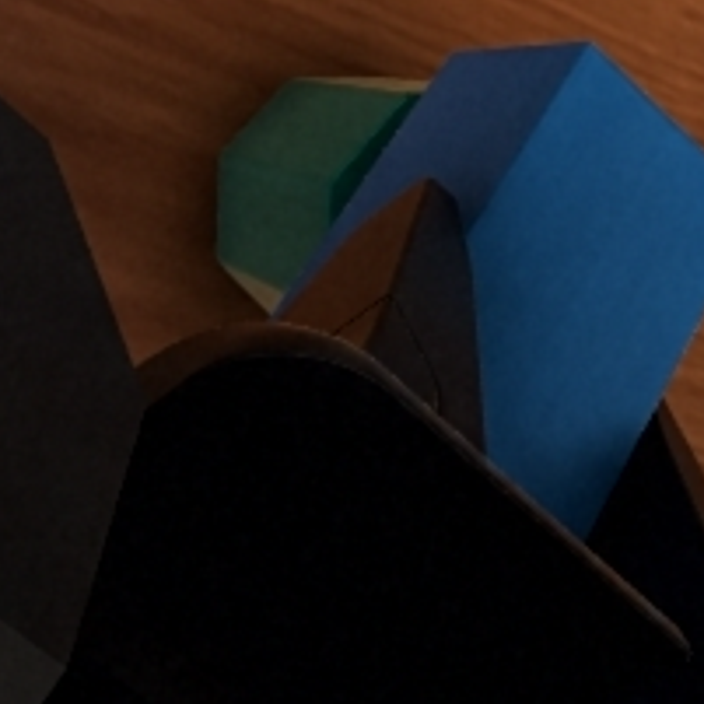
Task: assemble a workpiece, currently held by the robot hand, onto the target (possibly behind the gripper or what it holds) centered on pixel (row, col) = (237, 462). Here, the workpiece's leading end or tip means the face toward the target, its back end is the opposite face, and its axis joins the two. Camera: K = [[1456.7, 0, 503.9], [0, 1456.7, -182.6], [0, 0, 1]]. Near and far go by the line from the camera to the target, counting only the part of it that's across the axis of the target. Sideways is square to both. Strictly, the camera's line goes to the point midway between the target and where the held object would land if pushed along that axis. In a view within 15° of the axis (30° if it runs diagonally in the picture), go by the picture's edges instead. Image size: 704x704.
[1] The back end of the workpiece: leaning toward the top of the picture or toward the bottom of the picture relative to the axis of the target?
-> up
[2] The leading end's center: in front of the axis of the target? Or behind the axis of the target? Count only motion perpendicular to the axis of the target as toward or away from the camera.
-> in front
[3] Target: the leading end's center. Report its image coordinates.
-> (394, 337)
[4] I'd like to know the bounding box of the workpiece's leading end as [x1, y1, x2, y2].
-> [129, 48, 606, 665]
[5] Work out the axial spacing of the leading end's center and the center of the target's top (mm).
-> 9
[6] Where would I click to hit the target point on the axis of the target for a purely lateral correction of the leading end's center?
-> (498, 248)
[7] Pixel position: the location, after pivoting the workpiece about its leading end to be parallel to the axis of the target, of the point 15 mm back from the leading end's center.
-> (456, 366)
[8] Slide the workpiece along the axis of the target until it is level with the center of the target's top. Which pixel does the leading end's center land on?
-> (361, 322)
